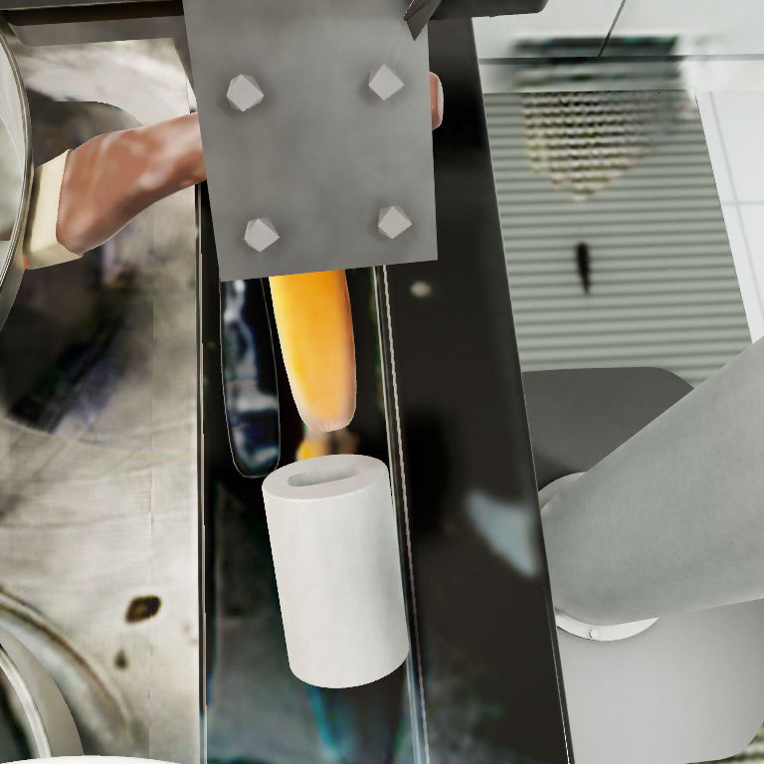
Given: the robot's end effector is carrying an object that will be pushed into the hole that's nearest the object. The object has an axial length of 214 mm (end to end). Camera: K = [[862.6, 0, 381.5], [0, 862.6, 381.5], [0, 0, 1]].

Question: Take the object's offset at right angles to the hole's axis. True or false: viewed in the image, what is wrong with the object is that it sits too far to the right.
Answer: True
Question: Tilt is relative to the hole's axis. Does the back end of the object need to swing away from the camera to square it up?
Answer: No
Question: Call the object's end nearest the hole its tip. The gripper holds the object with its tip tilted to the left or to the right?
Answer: The tip is tilted to the right.
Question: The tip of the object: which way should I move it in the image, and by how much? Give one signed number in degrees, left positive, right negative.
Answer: 1.7°
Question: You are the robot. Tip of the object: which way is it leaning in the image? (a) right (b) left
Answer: a
